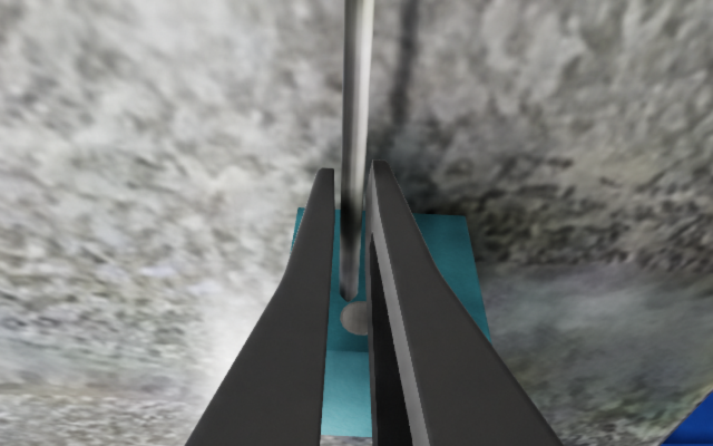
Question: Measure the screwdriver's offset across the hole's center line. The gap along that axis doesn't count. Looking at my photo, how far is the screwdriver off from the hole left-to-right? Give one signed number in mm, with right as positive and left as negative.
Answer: -4.1 mm
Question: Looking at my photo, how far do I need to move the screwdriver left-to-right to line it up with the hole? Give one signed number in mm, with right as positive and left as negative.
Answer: +4.1 mm
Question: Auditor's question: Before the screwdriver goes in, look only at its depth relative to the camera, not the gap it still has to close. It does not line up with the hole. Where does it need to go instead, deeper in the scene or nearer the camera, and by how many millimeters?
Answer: Nearer the camera, 1.4 mm
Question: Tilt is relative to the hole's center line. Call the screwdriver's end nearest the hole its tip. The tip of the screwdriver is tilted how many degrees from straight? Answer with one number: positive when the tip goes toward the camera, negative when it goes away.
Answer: -7°
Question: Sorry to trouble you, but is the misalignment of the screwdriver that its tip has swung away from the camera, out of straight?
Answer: Yes
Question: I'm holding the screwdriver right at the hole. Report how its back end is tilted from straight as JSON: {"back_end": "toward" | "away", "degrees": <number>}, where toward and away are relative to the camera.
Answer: {"back_end": "toward", "degrees": 7}
